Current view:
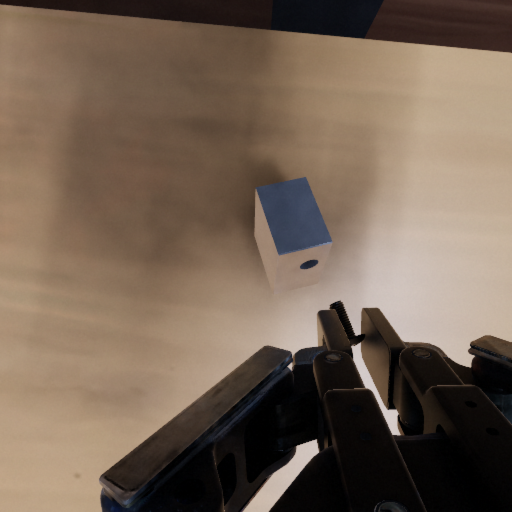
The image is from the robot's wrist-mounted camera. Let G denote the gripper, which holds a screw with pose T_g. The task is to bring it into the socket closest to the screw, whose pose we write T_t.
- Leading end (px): (335, 302)
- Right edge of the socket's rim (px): (318, 261)
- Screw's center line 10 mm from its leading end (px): (343, 326)
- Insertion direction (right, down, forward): [-0.26, -0.85, 0.45]
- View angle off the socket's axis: 67°
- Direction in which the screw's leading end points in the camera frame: [-0.30, -0.90, 0.31]
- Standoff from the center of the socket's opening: 20.8 mm
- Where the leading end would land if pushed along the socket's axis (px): (318, 259)
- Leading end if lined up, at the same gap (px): (325, 307)

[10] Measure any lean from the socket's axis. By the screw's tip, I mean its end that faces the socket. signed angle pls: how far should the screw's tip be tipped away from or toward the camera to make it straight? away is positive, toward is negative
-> +9°

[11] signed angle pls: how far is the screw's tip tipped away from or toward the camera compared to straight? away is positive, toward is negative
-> -9°

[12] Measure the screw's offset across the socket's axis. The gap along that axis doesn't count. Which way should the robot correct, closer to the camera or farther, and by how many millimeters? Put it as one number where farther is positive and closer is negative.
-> +2.2 mm

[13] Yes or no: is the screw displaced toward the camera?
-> Yes
